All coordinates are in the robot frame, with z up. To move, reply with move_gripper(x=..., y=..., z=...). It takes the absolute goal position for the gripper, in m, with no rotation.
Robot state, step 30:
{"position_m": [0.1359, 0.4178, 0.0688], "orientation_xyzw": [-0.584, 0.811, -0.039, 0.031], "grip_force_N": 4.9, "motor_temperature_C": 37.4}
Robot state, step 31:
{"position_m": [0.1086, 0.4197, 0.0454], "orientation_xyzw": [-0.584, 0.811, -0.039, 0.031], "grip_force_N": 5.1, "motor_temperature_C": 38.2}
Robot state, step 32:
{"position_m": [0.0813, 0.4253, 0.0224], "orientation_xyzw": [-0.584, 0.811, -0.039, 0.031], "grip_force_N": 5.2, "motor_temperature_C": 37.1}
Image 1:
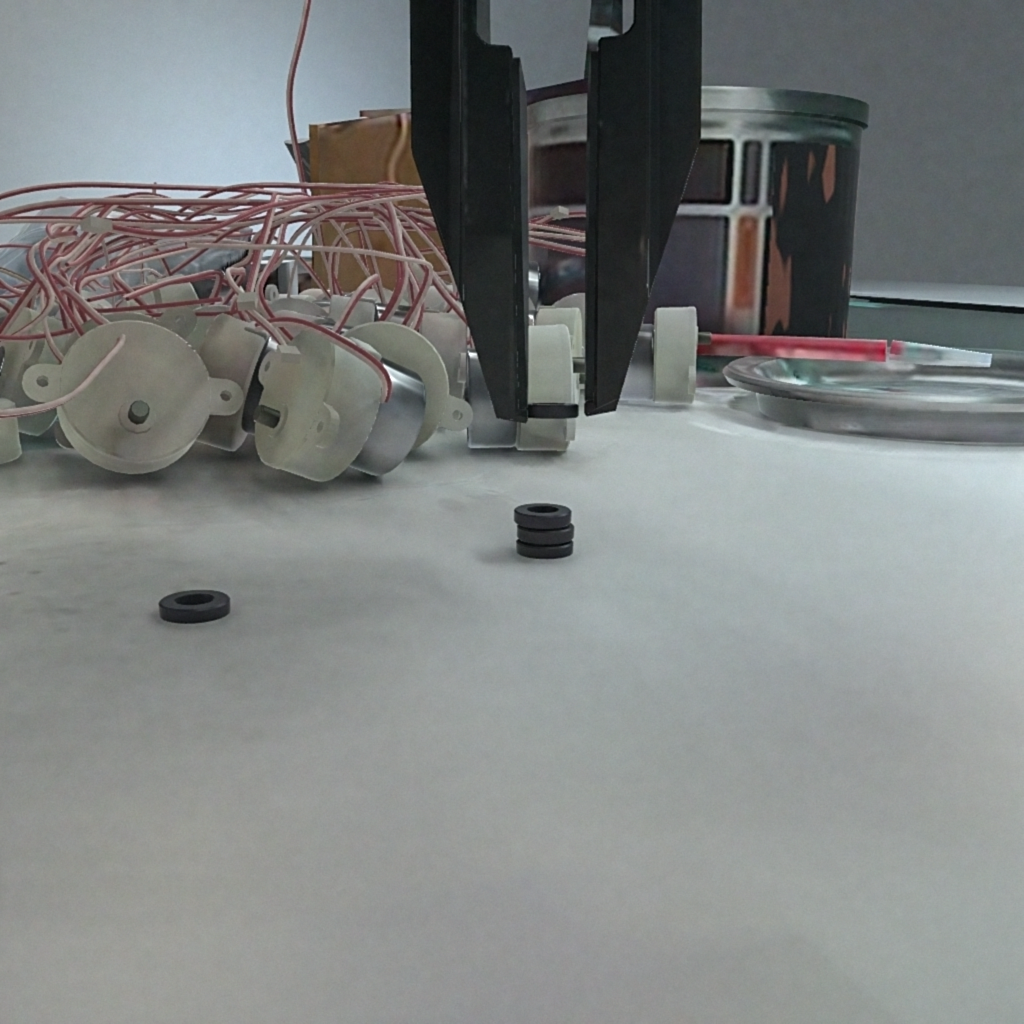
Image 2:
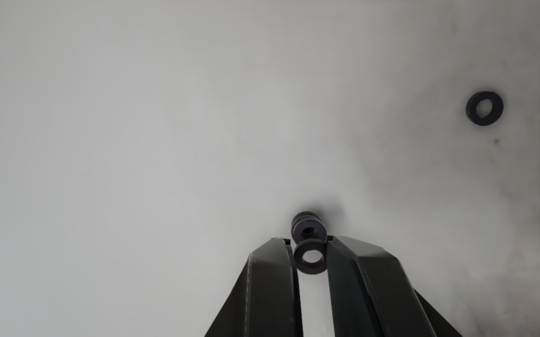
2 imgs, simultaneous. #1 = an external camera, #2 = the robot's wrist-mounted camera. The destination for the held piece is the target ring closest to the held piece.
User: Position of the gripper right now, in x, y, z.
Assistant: [0.0813, 0.4253, 0.0224]
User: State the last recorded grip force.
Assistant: 5.2 N
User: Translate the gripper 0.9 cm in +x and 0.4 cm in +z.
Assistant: move_gripper(x=0.0903, y=0.4253, z=0.0264)
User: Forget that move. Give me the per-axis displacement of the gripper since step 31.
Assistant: [-0.0273, 0.0056, -0.0230]
